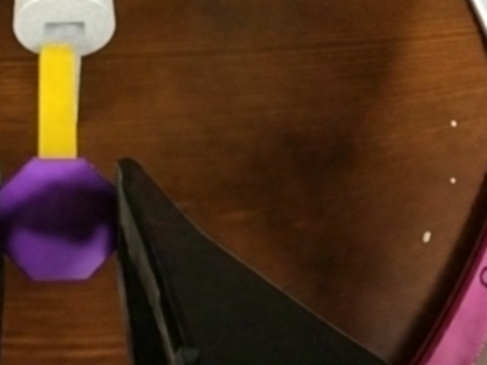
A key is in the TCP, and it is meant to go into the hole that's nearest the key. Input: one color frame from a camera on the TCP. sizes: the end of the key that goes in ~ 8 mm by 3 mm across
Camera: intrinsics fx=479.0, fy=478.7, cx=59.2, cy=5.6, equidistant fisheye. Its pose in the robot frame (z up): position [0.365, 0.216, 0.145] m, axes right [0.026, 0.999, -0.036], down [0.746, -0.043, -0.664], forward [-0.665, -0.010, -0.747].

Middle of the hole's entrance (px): (64, 28)
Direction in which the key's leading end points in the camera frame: [-0.01, -0.88, 0.47]
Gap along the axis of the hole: 5 mm
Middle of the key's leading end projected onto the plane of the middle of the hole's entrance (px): (56, 29)
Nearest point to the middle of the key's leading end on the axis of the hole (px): (64, 45)

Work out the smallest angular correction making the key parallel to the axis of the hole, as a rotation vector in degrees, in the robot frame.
[0, -13, 0]

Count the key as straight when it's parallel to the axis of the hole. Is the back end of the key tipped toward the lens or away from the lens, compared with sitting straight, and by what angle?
Away from the lens, 13°

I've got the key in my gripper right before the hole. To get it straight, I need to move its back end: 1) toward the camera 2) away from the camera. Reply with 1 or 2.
1

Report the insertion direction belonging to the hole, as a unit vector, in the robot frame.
[-1.00, 0.02, 0.00]

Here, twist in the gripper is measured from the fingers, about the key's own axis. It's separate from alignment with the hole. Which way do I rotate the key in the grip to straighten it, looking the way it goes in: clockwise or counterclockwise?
counterclockwise

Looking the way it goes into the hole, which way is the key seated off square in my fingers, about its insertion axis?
Clockwise

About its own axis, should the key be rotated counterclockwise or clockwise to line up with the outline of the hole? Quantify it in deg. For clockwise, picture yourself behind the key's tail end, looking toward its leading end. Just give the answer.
8° counterclockwise

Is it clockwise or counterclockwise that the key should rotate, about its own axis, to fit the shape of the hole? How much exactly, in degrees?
8° counterclockwise

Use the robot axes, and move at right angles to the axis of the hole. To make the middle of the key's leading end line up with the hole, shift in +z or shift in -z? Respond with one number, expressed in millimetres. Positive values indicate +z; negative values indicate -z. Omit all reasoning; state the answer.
0
